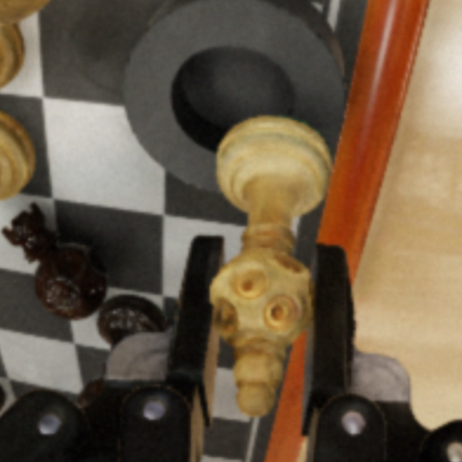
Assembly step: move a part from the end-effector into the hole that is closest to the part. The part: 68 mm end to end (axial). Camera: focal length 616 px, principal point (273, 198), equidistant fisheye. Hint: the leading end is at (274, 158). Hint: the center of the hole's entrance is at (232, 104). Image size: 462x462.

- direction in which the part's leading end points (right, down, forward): [0.05, -0.72, 0.70]
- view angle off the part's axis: 42°
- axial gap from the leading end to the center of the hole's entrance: 10 mm
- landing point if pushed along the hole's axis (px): (276, 138)
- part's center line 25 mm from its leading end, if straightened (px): (267, 222)
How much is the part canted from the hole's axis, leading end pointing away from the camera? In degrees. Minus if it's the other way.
-9
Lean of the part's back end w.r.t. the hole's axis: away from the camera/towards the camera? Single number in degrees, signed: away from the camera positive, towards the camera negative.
9
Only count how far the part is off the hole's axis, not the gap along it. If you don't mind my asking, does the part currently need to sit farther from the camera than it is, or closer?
closer
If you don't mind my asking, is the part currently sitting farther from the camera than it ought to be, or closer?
farther
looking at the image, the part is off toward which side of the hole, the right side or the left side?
the right side
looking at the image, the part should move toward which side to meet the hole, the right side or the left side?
the left side
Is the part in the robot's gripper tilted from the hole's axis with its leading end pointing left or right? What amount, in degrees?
2° left
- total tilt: 9°
